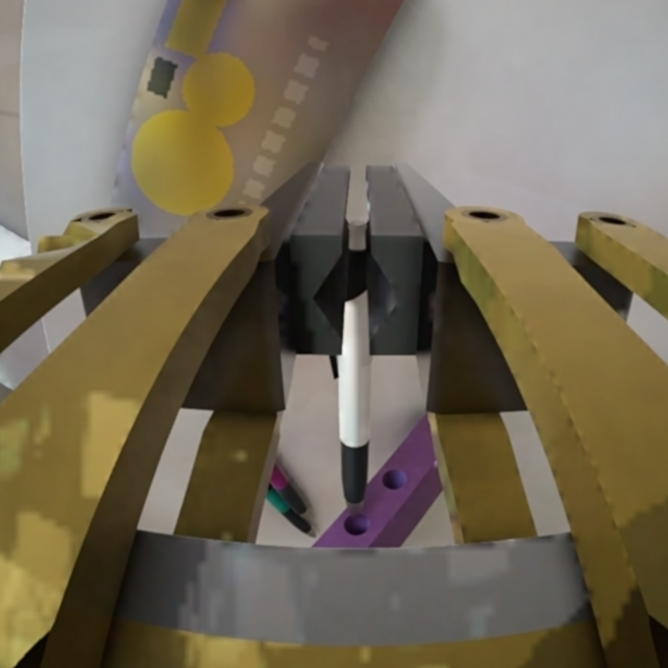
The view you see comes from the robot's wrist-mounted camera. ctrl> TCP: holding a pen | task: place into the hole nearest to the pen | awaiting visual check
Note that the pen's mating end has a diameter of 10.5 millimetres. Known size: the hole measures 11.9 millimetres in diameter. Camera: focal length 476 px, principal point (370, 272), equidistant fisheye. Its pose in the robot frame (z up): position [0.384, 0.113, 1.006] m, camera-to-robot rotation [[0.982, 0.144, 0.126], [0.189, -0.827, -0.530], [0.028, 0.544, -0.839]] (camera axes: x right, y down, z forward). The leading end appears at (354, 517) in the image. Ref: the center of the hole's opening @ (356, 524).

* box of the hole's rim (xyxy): [343, 513, 369, 535]
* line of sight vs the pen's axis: 34°
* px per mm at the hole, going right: 2.2
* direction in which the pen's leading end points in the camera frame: [-0.03, 0.89, 0.45]
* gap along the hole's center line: 7.0 mm
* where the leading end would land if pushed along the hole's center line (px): (356, 524)
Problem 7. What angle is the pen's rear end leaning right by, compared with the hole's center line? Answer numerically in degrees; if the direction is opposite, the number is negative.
8
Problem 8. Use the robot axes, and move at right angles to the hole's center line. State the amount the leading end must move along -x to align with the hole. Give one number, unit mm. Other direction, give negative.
-0.2
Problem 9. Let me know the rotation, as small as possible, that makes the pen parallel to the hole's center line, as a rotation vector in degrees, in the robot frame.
[6, 2, 7]
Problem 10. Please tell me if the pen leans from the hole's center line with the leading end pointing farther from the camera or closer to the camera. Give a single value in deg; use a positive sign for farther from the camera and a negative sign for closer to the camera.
-5
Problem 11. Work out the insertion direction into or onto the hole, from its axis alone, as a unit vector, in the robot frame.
[0.28, -0.96, 0.00]
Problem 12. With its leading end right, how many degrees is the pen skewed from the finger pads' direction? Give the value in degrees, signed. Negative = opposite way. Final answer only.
0
